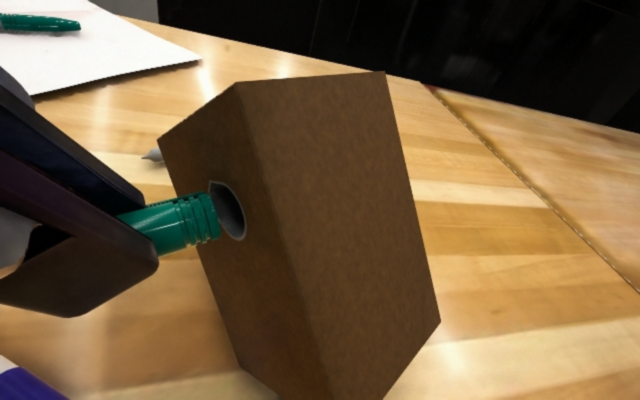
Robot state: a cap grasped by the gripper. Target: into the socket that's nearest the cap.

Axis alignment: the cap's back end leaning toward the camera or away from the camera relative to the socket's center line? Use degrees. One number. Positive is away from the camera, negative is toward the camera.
14

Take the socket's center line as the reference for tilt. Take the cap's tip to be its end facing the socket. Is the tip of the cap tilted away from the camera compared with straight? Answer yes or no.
no

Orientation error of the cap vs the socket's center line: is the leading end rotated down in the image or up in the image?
Down

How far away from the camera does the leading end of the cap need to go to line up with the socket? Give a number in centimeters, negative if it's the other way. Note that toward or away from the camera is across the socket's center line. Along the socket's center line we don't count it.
0.0
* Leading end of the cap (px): (213, 213)
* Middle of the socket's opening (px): (226, 208)
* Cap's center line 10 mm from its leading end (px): (172, 225)
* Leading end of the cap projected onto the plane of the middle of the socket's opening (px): (226, 208)
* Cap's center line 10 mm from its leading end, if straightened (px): (174, 227)
